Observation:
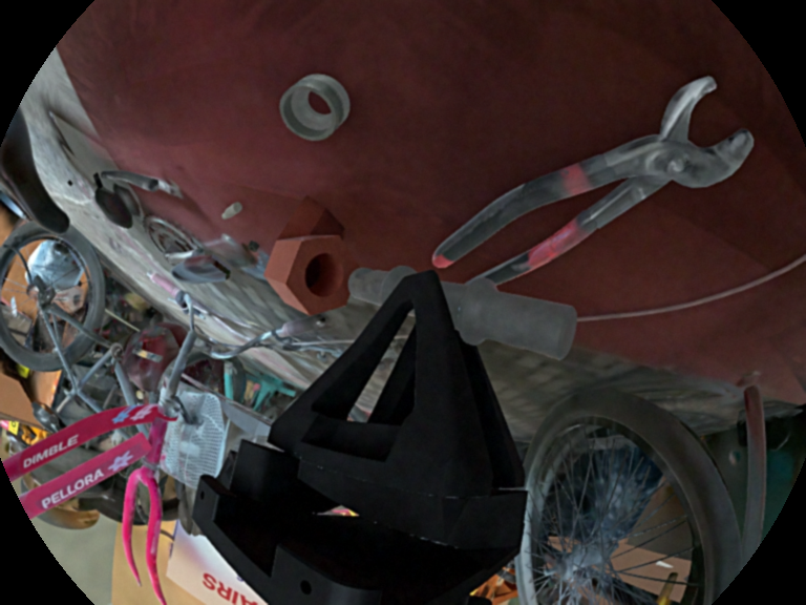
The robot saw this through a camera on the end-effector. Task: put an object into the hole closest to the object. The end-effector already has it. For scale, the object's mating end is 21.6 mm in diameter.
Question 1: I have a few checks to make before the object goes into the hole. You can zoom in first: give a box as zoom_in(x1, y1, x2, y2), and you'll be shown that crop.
zoom_in(270, 150, 490, 370)
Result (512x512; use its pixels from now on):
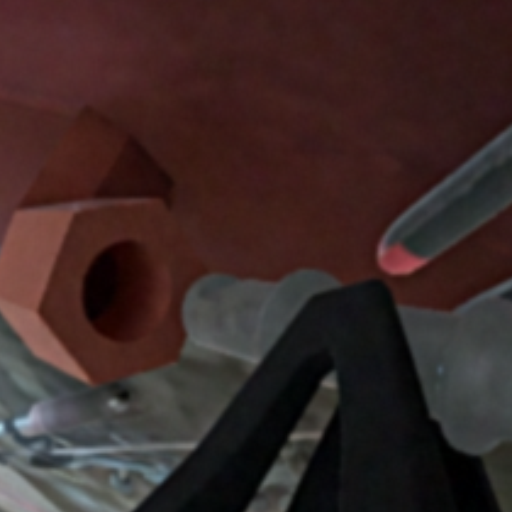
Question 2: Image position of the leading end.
(210, 310)
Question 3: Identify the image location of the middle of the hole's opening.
(128, 291)
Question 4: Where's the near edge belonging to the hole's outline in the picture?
(82, 281)
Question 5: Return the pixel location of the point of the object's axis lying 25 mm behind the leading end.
(283, 327)
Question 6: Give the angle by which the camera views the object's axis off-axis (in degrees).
36 degrees
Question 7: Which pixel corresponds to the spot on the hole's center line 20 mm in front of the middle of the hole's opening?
(170, 301)
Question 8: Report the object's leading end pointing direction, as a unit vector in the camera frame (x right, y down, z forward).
[-0.68, -0.18, 0.71]
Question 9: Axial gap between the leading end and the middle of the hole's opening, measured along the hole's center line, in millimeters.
22.2 mm
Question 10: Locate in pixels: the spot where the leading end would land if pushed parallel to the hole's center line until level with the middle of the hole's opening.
(160, 298)
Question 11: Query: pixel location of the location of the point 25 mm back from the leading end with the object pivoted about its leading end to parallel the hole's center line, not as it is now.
(282, 326)
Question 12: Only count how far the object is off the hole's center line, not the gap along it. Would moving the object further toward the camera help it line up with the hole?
Yes
